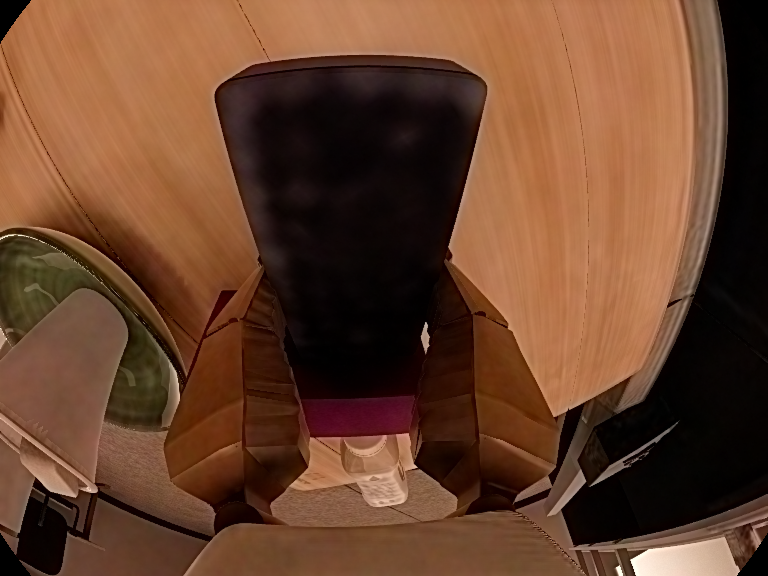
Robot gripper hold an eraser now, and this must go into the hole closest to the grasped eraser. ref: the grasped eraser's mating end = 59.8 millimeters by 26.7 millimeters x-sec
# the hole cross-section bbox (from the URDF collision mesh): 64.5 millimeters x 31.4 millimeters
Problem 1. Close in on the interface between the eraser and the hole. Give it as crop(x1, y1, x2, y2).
crop(160, 10, 600, 450)
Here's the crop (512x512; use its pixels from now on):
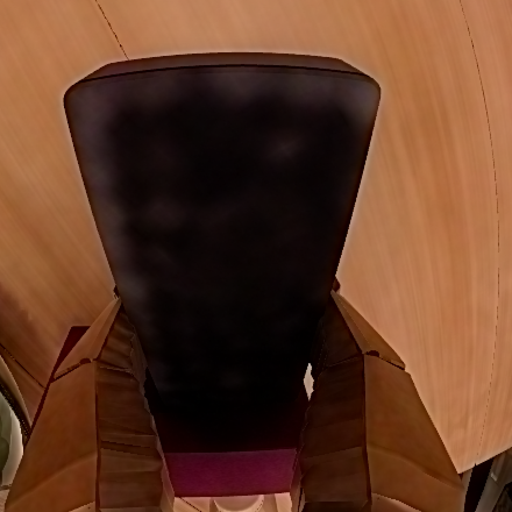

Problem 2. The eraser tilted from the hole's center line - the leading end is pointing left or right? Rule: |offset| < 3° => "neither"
Right

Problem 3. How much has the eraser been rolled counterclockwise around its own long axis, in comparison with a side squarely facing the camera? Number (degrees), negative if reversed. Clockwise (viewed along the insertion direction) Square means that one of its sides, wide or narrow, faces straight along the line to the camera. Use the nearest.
-1

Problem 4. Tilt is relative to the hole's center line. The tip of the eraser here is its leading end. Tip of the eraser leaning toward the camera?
No

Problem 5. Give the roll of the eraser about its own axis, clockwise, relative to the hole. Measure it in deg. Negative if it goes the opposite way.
1
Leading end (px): (229, 380)
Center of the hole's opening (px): (154, 386)
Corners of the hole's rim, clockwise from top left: (95, 362), (222, 362), (225, 412), (80, 411)
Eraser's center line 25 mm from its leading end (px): (228, 347)
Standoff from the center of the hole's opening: 4.3 mm
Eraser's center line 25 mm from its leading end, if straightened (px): (231, 337)
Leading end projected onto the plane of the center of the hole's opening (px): (229, 386)
